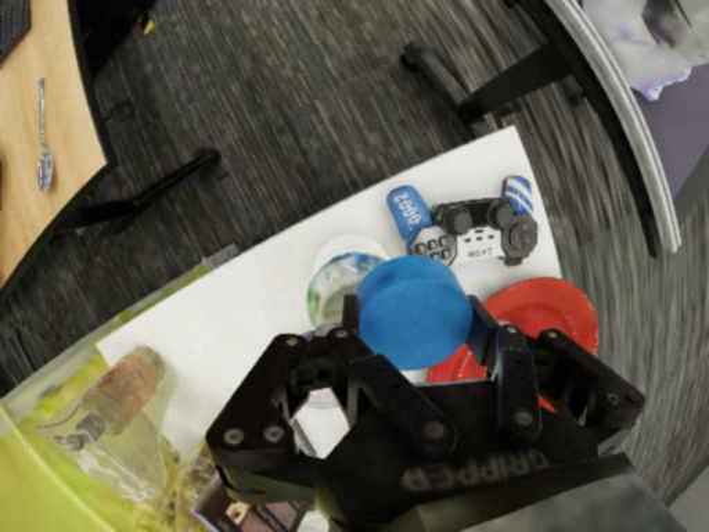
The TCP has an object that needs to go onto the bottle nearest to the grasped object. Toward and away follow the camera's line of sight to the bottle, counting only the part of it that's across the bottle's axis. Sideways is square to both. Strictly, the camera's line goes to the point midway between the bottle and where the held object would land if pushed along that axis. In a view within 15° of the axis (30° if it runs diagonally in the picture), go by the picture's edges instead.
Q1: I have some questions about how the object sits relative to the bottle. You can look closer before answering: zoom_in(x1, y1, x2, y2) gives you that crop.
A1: zoom_in(270, 160, 530, 420)
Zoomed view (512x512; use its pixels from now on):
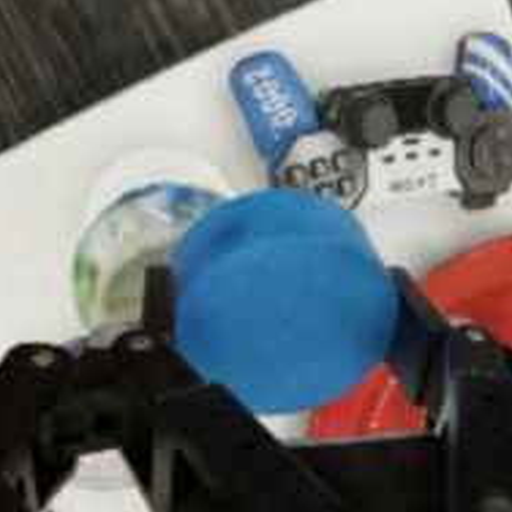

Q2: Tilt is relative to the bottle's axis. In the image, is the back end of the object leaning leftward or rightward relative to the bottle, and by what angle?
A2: Leftward, 7°

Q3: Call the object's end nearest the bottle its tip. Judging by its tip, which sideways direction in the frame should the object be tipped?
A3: Left

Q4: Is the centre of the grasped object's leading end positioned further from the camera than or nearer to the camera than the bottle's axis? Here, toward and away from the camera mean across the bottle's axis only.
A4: nearer

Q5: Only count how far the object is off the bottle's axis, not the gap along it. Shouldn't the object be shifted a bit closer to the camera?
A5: No

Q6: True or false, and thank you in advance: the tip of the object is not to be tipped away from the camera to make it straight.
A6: False

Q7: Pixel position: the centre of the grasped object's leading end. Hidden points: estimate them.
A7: (272, 284)

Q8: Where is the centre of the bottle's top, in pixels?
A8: (178, 321)

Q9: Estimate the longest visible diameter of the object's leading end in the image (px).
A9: 215 px

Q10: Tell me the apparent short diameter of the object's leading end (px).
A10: 170 px

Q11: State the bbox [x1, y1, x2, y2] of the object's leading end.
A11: [164, 189, 375, 362]

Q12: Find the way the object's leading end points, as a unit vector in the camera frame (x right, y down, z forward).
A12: [-0.02, -0.49, 0.87]

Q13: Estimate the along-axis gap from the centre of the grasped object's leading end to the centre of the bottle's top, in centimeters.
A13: 1.5 cm

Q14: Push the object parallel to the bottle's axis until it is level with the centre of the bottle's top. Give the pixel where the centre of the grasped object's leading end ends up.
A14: (261, 267)

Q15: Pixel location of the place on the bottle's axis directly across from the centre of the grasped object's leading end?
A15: (182, 342)

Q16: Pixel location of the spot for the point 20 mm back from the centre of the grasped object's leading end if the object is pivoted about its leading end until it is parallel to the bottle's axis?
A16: (289, 312)
